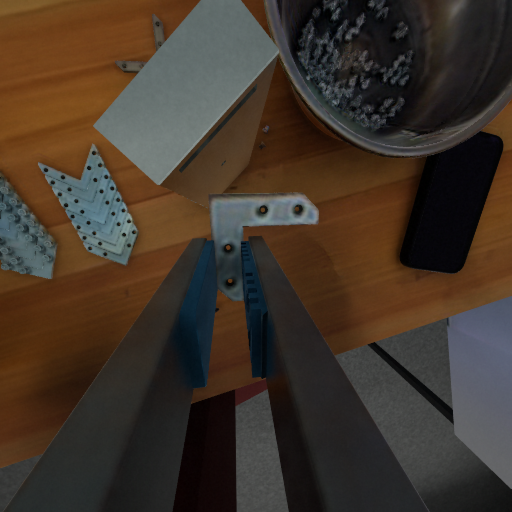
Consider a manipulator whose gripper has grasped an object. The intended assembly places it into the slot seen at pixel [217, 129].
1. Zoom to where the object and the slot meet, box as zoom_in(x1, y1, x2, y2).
zoom_in(120, 30, 380, 290)
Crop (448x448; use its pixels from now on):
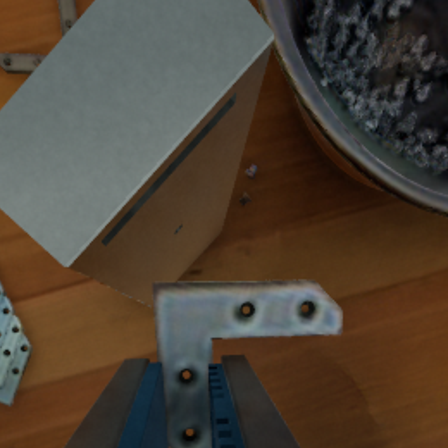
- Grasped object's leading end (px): (152, 282)
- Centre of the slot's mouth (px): (168, 171)
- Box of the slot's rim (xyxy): [100, 90, 237, 246]
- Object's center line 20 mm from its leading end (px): (216, 342)
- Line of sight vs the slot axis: 72.3°
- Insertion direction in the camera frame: [-0.71, -0.67, -0.21]
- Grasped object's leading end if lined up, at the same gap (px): (210, 216)
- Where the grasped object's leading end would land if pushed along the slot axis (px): (110, 242)
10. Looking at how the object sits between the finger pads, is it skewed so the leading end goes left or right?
Left
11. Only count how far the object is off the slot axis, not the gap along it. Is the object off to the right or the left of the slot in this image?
The left
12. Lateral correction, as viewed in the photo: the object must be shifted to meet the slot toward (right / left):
Right
